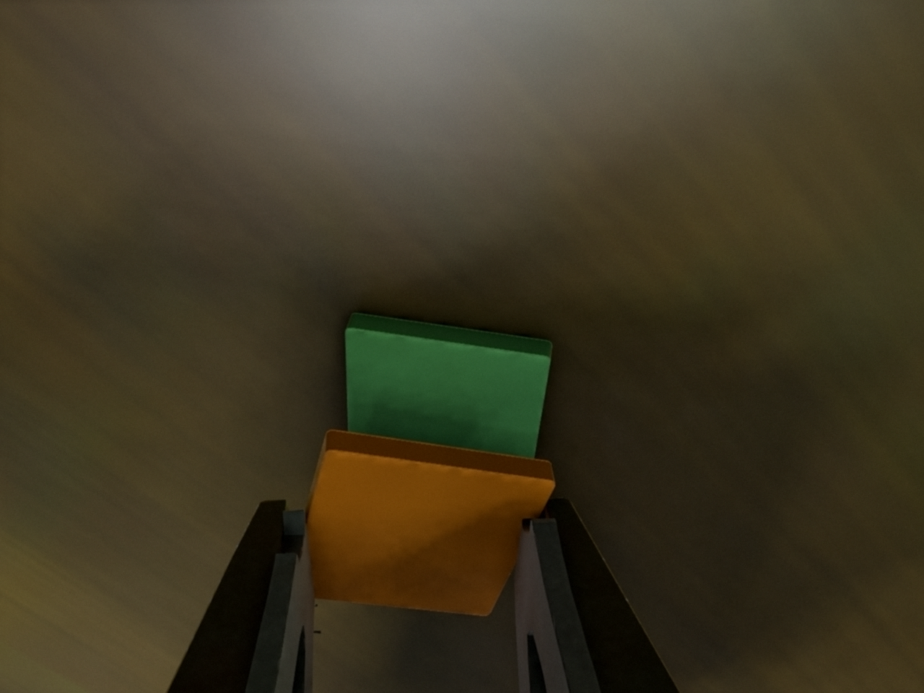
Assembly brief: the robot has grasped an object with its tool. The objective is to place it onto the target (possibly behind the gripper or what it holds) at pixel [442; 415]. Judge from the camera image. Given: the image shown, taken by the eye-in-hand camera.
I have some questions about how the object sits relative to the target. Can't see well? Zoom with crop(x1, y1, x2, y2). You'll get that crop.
crop(220, 170, 670, 620)
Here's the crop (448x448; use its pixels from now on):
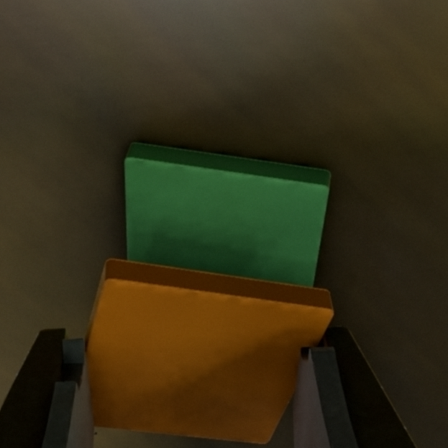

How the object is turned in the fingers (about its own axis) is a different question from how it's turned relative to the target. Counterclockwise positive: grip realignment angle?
+14°

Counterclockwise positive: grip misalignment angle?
-14°

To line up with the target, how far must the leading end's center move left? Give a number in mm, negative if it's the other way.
0

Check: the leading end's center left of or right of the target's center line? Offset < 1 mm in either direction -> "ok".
ok

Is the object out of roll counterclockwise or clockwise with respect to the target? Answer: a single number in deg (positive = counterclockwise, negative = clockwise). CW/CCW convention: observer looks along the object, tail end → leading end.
-13

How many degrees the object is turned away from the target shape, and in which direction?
13° clockwise

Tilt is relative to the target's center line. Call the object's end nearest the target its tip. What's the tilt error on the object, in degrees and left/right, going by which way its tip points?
12° left

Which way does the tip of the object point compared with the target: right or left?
Left

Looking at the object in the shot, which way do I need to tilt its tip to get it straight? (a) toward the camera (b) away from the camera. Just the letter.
a

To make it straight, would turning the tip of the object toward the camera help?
Yes

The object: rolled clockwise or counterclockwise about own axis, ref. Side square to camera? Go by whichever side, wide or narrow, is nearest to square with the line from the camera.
clockwise

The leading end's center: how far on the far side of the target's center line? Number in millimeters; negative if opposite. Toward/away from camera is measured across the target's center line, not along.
0
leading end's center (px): [193, 347]
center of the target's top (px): [221, 244]
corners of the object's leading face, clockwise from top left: [106, 256], [331, 289], [265, 422], [67, 401]
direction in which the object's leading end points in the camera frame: [-0.08, -0.64, 0.76]
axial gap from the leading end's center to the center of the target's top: 17 mm
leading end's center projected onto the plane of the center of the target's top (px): [218, 243]
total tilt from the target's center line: 13 deg
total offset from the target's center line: 0 mm
